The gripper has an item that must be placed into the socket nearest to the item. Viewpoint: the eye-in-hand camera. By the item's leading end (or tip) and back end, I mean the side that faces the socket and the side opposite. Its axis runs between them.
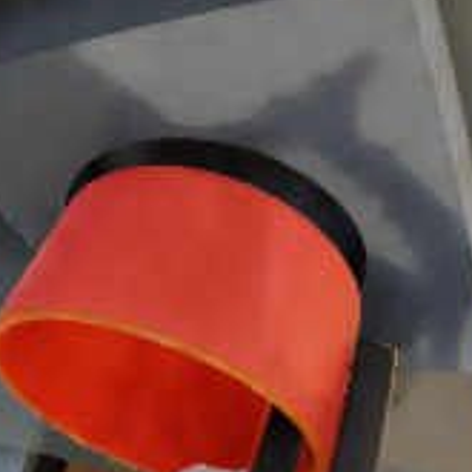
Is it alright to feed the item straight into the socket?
Not yet. Swing the item's back end 6 deg to the right, pivoting on its leading end. Shift the item 7.6 mm away from the viewer. Then slide it straight in.

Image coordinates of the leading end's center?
(211, 270)

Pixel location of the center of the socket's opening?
(211, 249)

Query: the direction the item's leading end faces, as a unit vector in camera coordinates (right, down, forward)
[0.31, -0.79, 0.52]

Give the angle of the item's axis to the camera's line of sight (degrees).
57

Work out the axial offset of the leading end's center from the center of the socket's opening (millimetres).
10.0

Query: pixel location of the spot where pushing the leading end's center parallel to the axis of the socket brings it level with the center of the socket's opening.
(222, 230)

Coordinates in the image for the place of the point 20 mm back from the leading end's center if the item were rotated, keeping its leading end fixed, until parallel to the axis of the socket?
(185, 361)
